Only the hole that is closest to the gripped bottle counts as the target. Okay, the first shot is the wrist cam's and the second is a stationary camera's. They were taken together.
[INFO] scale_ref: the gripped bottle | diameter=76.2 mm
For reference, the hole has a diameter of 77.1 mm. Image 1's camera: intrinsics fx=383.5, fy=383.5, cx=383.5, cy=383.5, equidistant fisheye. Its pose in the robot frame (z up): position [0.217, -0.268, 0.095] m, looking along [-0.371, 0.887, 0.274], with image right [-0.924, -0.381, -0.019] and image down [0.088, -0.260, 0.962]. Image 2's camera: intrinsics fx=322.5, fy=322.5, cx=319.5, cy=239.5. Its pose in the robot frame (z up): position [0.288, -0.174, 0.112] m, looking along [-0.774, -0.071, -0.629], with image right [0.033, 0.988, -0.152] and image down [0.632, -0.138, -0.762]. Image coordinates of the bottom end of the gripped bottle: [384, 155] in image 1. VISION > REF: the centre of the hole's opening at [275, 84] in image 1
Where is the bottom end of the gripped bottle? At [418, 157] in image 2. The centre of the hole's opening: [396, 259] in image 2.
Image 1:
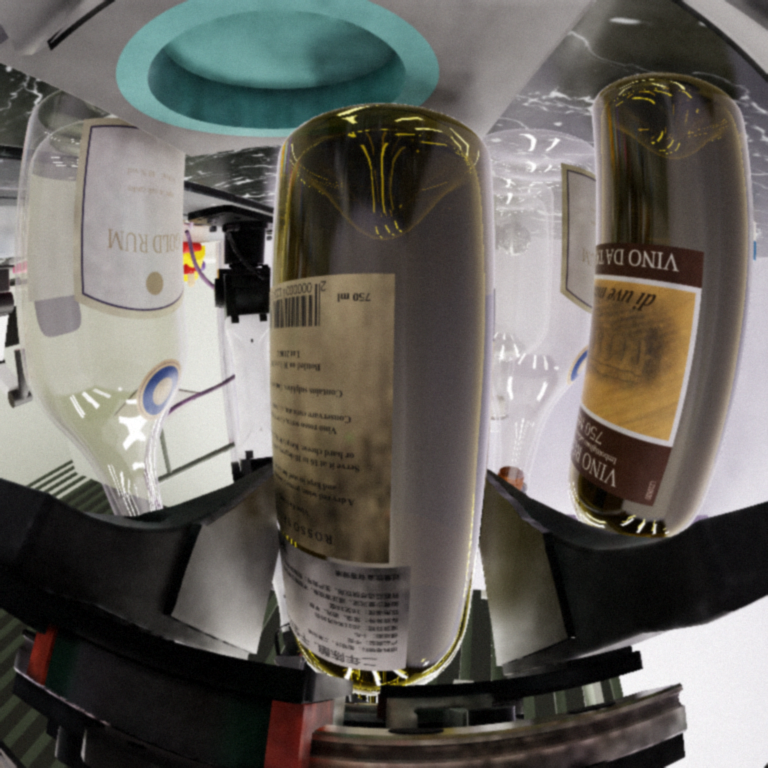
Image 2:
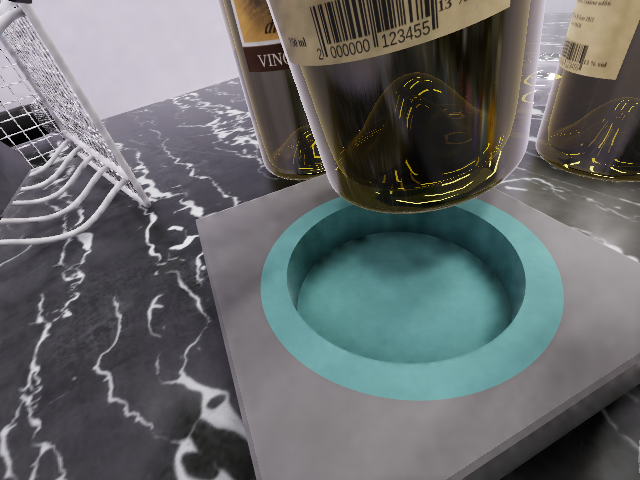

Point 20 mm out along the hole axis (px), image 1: [271, 142]
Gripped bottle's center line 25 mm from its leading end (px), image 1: [383, 216]
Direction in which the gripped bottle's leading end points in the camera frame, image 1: [0.02, -0.99, -0.11]
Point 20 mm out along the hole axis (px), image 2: [396, 211]
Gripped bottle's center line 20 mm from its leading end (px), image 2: [412, 112]
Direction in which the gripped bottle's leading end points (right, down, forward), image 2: [0.31, 0.69, 0.66]
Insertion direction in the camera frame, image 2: [0.15, 0.76, 0.63]
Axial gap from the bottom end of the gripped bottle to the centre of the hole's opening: 14.5 mm
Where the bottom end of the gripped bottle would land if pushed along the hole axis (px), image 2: [416, 187]
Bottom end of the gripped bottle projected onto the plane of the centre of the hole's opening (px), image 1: [385, 120]
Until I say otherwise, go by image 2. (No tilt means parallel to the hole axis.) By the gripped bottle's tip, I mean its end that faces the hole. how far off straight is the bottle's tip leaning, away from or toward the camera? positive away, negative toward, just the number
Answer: +5.8°
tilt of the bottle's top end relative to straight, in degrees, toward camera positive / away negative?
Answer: +5.8°
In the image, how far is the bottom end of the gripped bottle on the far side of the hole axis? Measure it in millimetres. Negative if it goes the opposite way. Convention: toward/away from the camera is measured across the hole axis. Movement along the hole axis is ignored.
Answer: 46.2
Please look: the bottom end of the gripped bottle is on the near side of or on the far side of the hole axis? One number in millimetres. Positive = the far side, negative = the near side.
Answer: 46.2
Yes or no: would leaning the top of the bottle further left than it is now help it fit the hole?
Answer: no
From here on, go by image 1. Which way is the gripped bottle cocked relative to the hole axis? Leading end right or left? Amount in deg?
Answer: 1.1° right
